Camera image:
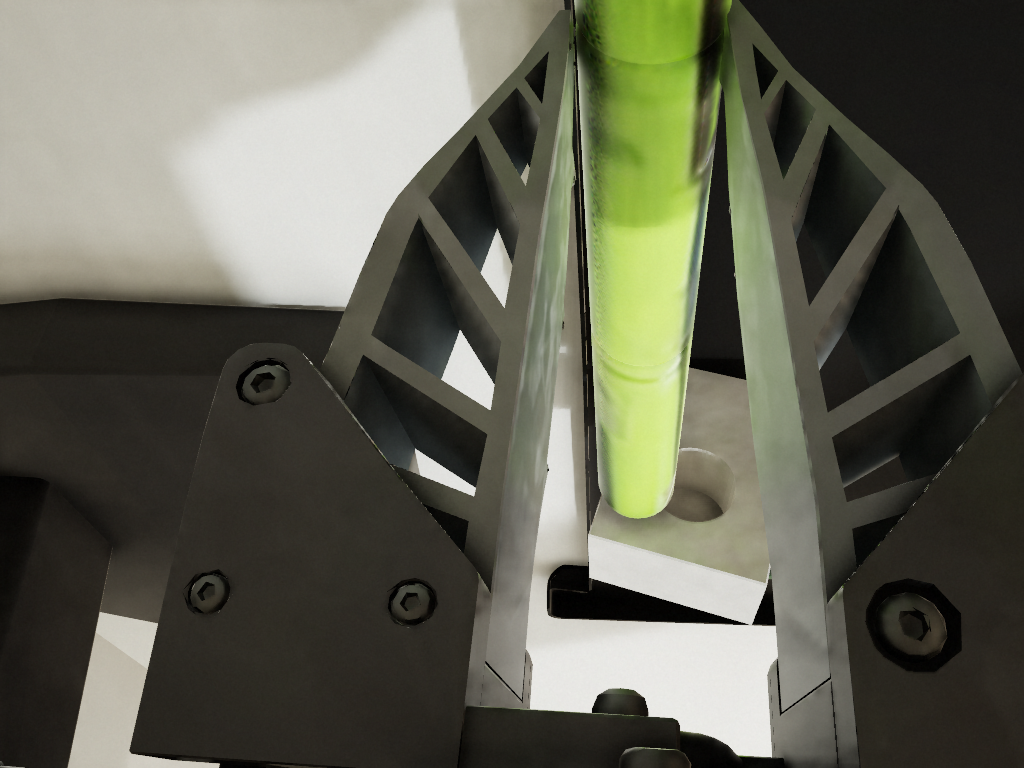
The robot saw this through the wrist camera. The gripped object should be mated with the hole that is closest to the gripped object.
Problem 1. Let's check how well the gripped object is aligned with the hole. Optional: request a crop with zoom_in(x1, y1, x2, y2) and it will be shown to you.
zoom_in(400, 250, 740, 590)
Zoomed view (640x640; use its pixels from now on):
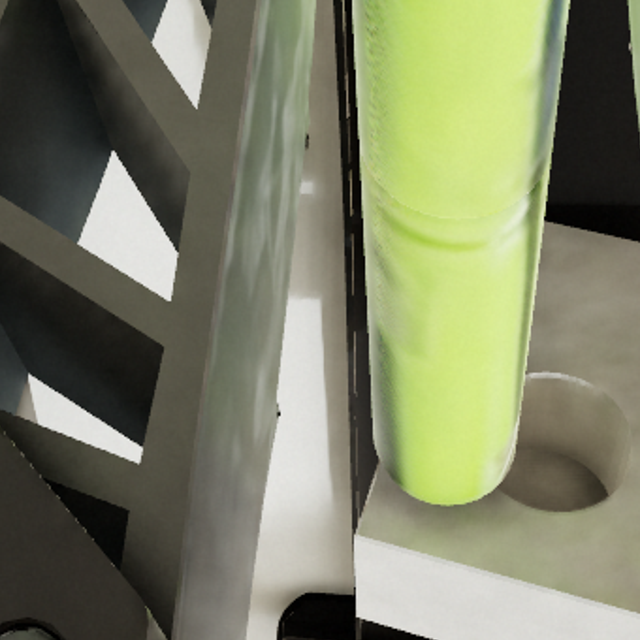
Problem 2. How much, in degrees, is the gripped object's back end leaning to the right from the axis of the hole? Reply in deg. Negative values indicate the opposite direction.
-0.3
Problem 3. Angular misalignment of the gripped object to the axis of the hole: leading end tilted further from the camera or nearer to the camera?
further
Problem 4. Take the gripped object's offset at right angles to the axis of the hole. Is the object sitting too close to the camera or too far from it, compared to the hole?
Too close
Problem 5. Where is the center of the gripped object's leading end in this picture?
(446, 444)
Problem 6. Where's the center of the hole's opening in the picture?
(552, 440)
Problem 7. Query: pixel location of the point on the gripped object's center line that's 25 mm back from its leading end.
(449, 357)
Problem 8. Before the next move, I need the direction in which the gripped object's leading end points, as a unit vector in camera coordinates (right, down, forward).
[0.10, 0.53, 0.84]
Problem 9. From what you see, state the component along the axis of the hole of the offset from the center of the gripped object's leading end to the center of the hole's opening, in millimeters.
3.2 mm
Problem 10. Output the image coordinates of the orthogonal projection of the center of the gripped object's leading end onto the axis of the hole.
(554, 429)
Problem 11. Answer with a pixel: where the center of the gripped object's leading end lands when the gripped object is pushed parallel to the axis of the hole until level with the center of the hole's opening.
(445, 455)
